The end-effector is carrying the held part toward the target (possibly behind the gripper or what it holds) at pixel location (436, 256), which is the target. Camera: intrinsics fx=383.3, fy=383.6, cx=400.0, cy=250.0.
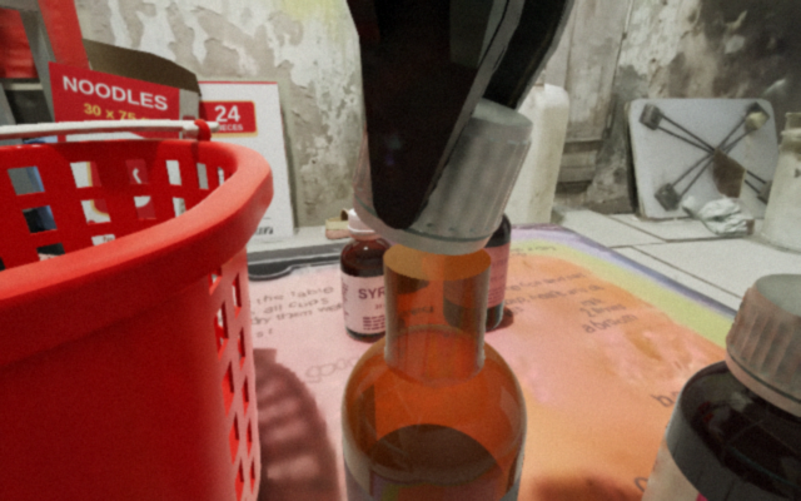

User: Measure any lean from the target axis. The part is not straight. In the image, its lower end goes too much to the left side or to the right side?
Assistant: left

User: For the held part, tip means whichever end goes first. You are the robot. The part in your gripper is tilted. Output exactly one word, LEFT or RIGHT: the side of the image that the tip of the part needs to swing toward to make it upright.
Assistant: RIGHT

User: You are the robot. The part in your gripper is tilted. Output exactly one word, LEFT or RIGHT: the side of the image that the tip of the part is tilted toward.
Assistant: LEFT

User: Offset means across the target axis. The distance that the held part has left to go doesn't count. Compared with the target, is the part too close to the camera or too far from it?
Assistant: Too far

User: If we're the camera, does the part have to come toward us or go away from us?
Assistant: toward us

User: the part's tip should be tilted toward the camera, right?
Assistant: yes

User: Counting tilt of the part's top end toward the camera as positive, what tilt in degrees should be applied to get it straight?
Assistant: -7°

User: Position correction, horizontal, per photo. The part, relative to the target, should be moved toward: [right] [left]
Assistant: Right
